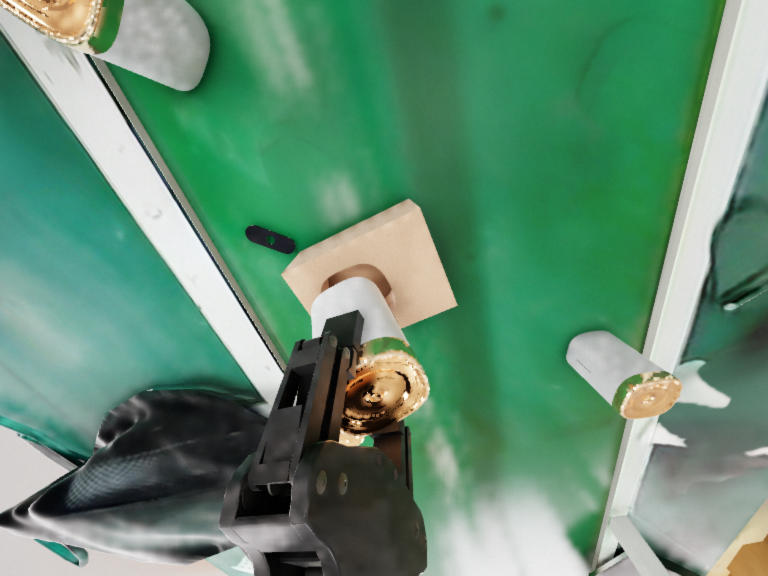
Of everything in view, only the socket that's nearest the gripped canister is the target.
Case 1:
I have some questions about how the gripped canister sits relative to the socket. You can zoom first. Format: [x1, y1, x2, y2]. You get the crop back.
[230, 200, 430, 400]
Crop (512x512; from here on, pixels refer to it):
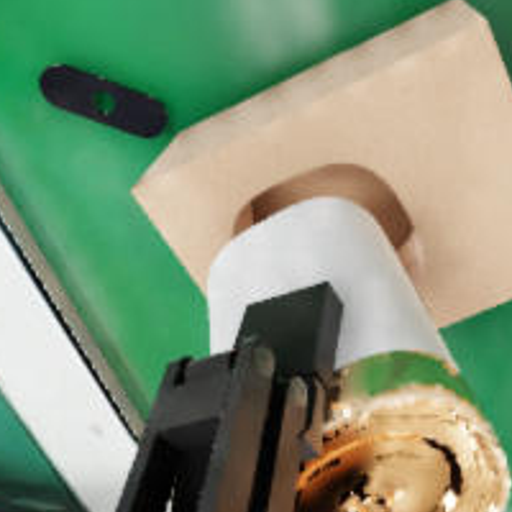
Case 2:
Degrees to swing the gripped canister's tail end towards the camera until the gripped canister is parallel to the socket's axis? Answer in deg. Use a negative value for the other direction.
1
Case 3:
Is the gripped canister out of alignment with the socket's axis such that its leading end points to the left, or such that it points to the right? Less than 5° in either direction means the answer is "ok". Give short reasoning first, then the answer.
Leading end at [310, 282]
50 mm back along its center line: [349, 412]
If it were straight, that would be at [292, 407]
The difference has a component of 57.4 px to the right
At about 4.84 px/mm, that's 57.4 / 4.84 = 11.9 mm
Its tail end leans asin(11.9 / 50) = 14° that way, so its leading end points to the left
Answer: left
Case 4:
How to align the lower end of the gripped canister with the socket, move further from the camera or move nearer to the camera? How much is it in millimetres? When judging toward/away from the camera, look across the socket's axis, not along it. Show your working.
Leading end at [310, 282], socket at [329, 252]
Gap along the axis ≈ 15.0 mm
Pushed straight in, it lands at [313, 256]
Its miss has a component of 5.2 px further from the camera
Scale that way ≈ 2.97 px/mm
Offset = 5.2 / 2.97 = 1.8 mm
Answer: 1.8 mm nearer
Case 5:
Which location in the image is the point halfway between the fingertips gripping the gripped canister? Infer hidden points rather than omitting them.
[353, 402]
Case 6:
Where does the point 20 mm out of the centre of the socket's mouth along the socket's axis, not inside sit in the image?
[326, 287]
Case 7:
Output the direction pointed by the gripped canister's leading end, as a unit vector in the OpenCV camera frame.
[-0.27, -0.47, 0.84]
